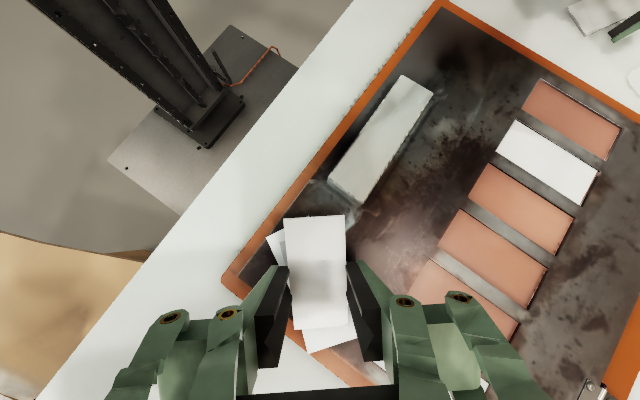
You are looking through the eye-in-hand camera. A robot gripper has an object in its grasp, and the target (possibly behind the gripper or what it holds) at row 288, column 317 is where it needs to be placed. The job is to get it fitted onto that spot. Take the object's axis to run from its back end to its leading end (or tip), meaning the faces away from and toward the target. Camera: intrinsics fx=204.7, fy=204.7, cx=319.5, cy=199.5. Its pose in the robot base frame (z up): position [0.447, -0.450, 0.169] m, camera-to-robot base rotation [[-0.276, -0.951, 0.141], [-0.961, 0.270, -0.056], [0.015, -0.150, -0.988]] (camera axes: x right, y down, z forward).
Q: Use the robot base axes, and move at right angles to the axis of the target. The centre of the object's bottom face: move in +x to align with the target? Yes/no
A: no
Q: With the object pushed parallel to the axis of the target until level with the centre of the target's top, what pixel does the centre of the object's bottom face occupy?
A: (317, 269)
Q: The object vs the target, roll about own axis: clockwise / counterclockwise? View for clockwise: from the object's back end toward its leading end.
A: clockwise
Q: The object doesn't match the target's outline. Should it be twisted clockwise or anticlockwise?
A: anticlockwise
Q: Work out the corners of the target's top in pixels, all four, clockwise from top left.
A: (278, 241), (327, 227), (359, 338), (307, 354)
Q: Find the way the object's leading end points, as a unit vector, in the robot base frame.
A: [0.36, -0.09, -0.93]
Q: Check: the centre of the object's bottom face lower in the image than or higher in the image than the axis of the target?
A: higher
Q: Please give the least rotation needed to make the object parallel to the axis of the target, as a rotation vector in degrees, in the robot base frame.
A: [5, 21, 0]
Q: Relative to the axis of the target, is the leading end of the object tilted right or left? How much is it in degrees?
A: 1° left
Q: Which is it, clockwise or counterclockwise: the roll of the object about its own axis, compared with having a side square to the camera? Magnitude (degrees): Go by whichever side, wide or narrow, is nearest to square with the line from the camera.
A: 2° counterclockwise
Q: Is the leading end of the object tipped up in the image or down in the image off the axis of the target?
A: up
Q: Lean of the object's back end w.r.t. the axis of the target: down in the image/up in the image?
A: down
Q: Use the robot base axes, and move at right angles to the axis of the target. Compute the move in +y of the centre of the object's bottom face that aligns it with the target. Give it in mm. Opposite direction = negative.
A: +3.4
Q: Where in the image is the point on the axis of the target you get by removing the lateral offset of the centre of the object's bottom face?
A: (317, 295)
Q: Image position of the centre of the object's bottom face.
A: (317, 274)
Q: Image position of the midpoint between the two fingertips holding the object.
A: (318, 280)
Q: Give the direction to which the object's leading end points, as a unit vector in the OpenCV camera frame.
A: [-0.03, -0.22, 0.97]
